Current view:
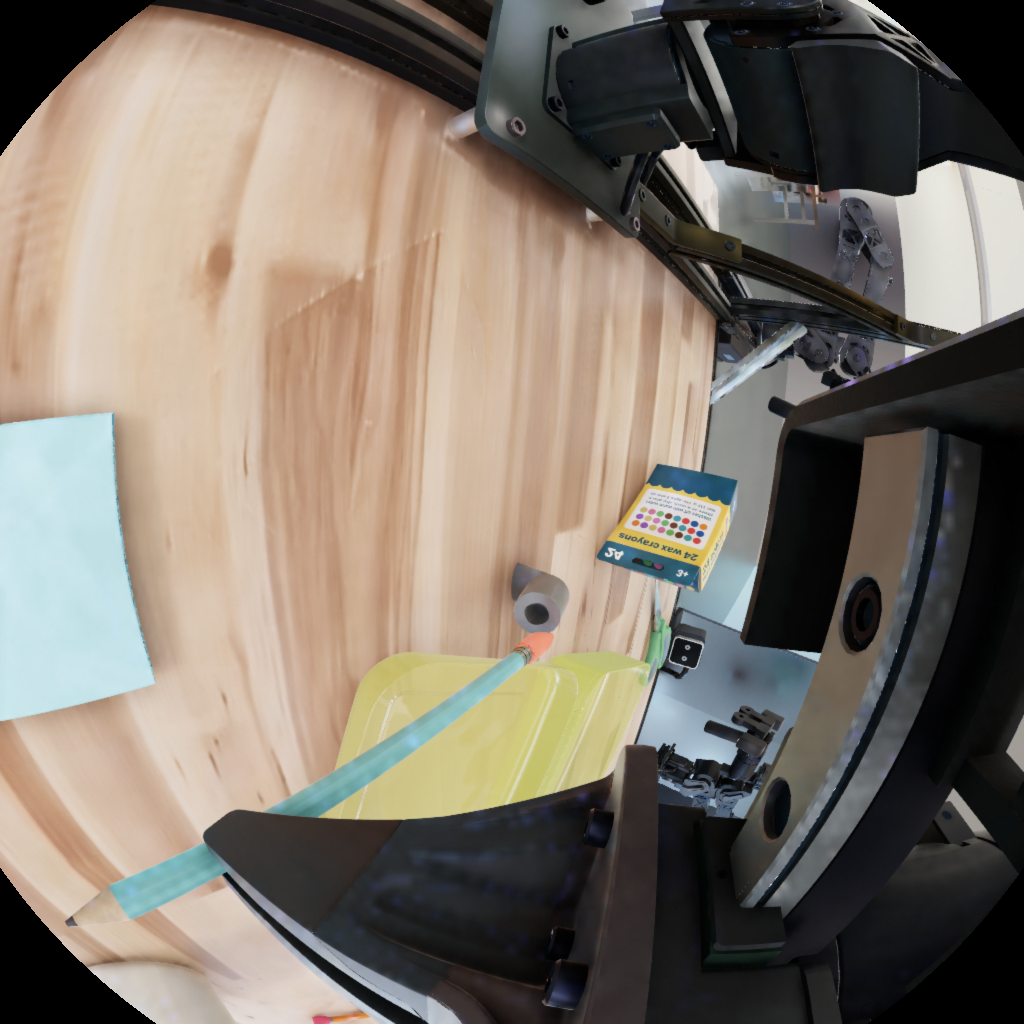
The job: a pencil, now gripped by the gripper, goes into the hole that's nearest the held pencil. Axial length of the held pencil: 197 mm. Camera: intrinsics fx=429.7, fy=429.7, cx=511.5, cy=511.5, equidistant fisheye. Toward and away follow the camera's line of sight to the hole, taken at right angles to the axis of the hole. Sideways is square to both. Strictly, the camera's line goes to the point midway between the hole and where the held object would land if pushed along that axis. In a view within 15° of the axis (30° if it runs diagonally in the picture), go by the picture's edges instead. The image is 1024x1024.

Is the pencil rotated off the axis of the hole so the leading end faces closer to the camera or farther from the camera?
farther
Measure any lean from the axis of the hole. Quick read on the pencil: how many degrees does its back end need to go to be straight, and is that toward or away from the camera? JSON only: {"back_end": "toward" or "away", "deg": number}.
{"back_end": "away", "deg": 6}
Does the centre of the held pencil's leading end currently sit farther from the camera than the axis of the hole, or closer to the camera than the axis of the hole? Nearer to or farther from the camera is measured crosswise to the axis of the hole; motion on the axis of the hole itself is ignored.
farther
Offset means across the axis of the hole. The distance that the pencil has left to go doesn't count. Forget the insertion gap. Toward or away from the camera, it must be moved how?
Toward the camera
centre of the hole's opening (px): x=536, y=614
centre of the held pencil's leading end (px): x=545, y=636
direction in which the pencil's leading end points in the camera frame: [0.45, -0.05, 0.89]
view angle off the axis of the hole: 31°
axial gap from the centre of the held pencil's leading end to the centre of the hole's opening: 6.3 mm
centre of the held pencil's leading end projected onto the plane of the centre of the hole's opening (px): x=548, y=630
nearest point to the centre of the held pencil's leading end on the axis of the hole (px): x=533, y=620
